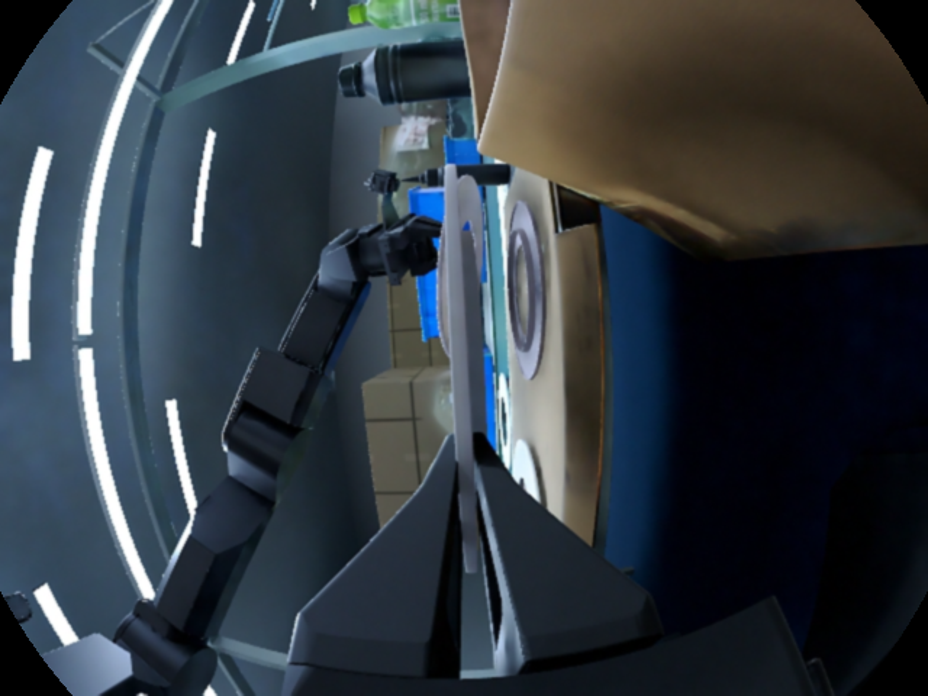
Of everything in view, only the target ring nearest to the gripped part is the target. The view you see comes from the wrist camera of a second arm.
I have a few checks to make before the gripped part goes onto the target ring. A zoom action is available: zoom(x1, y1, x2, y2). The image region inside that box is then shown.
zoom(320, 90, 620, 390)
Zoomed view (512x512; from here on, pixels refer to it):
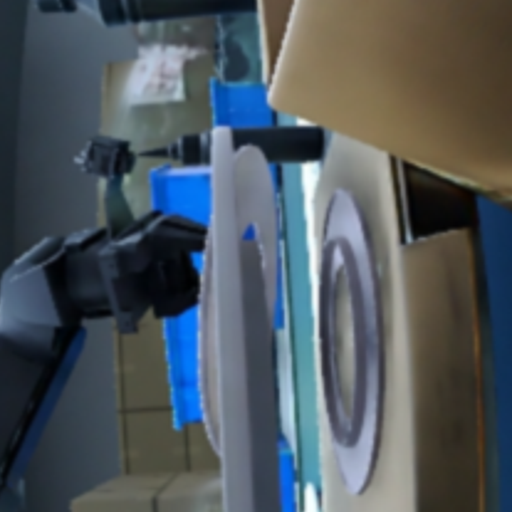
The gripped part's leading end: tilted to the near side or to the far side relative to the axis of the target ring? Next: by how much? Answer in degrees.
13° to the near side
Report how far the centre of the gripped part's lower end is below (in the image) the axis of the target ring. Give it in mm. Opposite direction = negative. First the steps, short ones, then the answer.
Leading end at (250, 302), target ring at (333, 342)
Gap along the axis ≈ 52.5 mm
Pushed straight on, it lands at (332, 298)
Its miss has a component of 43.3 px toward the top of the picture
Scale that way ≈ 1.55 px/mm
Offset = 43.3 / 1.55 = 27.9 mm
=> -27.9
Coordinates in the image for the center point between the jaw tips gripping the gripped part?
(263, 256)
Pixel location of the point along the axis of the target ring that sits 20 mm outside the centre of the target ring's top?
(302, 343)
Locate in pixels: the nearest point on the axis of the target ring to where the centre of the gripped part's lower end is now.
(252, 346)
